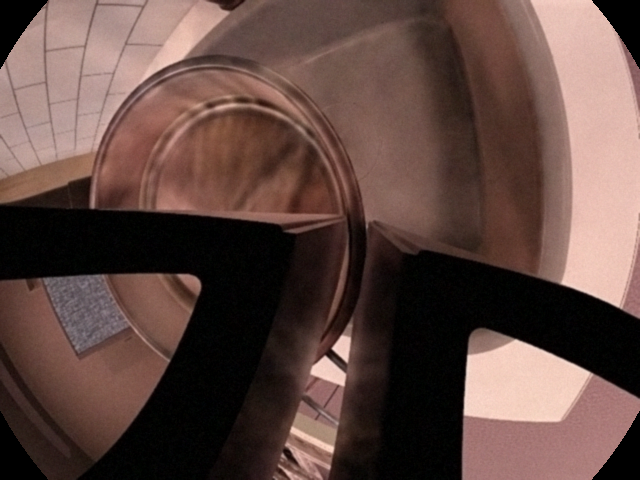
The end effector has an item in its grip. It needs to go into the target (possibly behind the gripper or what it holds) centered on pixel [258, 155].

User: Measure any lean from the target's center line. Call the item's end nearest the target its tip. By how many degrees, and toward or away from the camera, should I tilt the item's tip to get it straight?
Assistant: 24 degrees, toward the camera.
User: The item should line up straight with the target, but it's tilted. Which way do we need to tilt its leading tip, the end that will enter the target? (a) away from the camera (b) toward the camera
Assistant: b
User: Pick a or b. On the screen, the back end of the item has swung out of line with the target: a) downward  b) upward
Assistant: b
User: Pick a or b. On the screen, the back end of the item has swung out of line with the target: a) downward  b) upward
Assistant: b
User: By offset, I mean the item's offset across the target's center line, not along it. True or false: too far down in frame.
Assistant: True
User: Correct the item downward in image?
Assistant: No
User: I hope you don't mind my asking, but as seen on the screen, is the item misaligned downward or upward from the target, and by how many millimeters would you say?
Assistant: Downward, 24 mm
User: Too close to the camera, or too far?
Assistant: Too close.
